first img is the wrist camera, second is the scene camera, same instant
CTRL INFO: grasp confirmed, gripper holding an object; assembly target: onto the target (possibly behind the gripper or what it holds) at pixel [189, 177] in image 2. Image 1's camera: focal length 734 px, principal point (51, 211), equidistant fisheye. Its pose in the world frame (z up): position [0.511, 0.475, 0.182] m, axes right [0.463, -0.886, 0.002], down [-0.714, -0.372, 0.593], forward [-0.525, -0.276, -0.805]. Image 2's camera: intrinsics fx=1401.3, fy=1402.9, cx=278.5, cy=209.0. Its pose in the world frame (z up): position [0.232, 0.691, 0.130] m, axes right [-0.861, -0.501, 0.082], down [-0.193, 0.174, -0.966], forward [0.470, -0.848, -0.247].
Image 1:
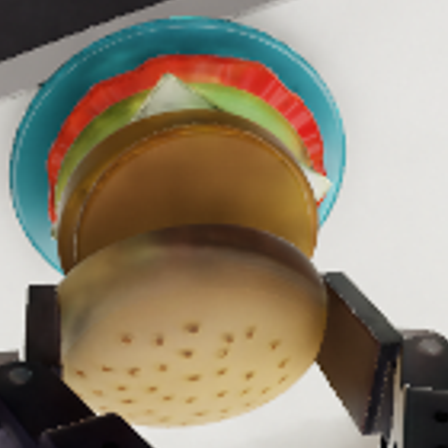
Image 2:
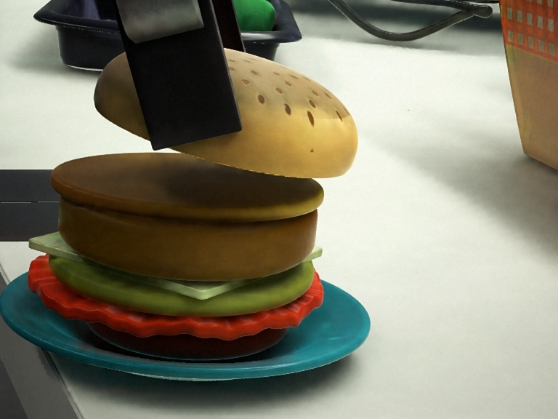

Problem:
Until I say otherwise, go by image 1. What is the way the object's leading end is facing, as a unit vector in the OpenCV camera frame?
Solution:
[-0.02, -0.73, 0.69]
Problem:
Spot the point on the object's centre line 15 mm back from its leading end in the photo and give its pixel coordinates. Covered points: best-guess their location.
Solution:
(191, 368)
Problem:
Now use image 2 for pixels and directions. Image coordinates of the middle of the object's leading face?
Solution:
(222, 138)
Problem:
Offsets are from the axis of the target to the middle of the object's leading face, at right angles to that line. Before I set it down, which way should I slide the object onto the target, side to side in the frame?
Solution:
Left
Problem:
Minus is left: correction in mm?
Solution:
-7.9 mm
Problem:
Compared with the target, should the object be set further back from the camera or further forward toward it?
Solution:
Further back
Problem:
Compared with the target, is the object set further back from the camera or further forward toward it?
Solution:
Further forward
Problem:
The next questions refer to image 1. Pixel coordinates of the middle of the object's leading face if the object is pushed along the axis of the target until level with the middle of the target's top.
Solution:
(177, 282)
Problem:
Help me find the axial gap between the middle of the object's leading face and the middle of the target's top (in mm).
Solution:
11.9
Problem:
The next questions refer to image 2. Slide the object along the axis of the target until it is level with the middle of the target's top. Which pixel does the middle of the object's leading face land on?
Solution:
(219, 182)
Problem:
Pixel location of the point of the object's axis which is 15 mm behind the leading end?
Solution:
(236, 81)
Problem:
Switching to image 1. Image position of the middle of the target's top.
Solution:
(193, 257)
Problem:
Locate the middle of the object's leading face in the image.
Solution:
(183, 315)
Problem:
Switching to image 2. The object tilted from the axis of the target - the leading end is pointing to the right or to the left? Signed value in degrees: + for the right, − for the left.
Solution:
-10.2
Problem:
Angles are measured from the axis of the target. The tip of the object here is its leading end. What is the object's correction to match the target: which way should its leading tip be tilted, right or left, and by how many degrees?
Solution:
Right, 10.2 degrees
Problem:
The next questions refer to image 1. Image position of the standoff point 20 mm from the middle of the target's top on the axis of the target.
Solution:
(206, 314)
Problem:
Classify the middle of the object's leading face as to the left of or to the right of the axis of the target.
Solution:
Left
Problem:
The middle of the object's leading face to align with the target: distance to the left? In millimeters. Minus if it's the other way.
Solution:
-5.3
